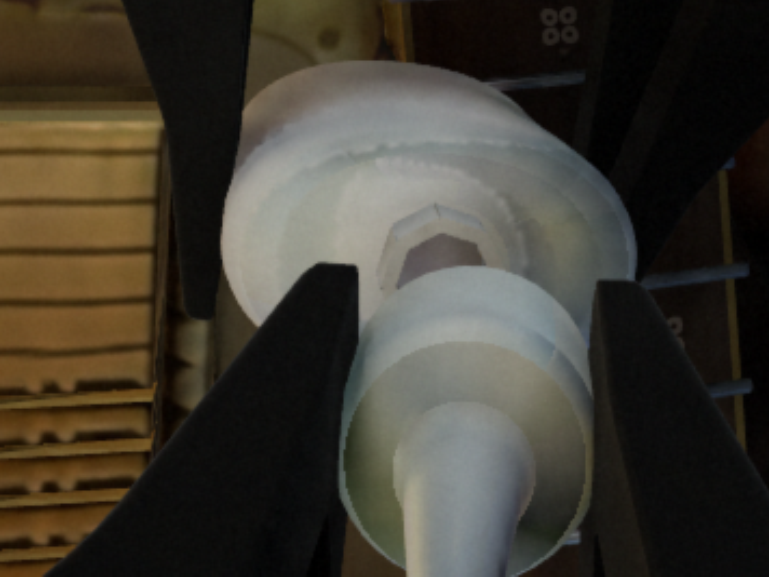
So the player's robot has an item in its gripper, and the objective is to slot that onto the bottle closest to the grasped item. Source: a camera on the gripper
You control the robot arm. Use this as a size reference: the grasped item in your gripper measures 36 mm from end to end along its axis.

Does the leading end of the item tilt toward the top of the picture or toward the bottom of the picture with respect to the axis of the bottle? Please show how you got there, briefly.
Leading end at (471, 389)
20 mm back along its center line: (459, 528)
If it were straight, that would be at (514, 494)
The difference has a component of 33.1 px toward the bottom of the picture
At about 19.2 px/mm, that's 33.1 / 19.2 = 1.7 mm
Its rear end leans asin(1.7 / 20) = 5° that way, so its leading end points toward the top of the picture
=> Up

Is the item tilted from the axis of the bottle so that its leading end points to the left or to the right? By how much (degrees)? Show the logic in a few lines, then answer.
Leading end at (471, 389)
20 mm back along its center line: (459, 528)
If it were straight, that would be at (514, 494)
The difference has a component of 54.6 px to the left
At about 18.29 px/mm, that's 54.6 / 18.29 = 3.0 mm
Its rear end leans asin(3.0 / 20) = 9° that way, so its leading end points to the right
=> Right, 9 degrees

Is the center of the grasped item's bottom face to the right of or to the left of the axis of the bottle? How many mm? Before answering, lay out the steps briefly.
Leading end at (471, 389), bottle at (444, 281)
Gap along the axis ≈ 52.5 mm
Pushed straight on, it lands at (407, 237)
Its miss has a component of 37.3 px to the left
Scale that way ≈ 10.2 px/mm
Offset = 37.3 / 10.2 = 3.7 mm
=> Left, 3.7 mm

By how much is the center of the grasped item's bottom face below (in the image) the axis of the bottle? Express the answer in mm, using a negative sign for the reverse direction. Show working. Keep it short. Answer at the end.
Leading end at (471, 389), bottle at (444, 281)
Gap along the axis ≈ 52.5 mm
Pushed straight on, it lands at (407, 237)
Its miss has a component of 45.5 px toward the top of the picture
Scale that way ≈ 10.51 px/mm
Offset = 45.5 / 10.51 = 4.3 mm
=> -4.3

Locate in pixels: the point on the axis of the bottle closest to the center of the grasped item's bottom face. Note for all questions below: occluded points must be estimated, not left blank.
(525, 455)
